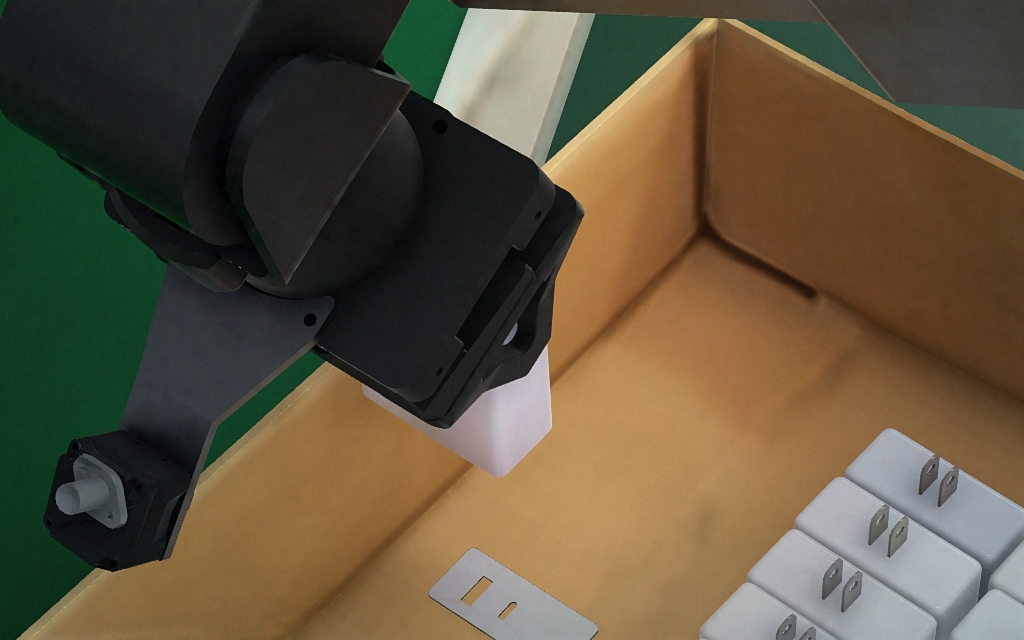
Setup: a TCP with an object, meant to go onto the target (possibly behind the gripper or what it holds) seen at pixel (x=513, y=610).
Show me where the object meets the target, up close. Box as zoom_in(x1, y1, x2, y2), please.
zoom_in(260, 200, 700, 640)
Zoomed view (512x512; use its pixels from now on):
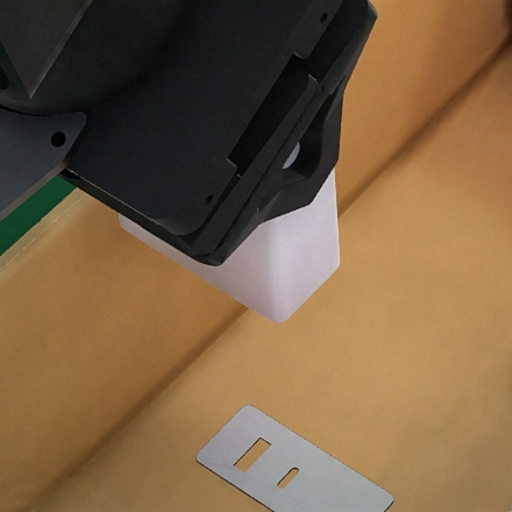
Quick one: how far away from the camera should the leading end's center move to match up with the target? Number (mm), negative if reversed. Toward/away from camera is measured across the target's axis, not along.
-19.1
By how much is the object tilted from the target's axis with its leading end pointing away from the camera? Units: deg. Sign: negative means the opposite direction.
0
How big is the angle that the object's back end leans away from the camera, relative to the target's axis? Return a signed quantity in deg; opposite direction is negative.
0
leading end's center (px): (229, 242)
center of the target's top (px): (294, 477)
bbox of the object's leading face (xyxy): [114, 161, 345, 328]
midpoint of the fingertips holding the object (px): (226, 124)
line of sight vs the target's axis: 35°
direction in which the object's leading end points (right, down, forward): [0.05, 0.64, 0.77]
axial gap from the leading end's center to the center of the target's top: 77.3 mm
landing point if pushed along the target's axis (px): (246, 422)
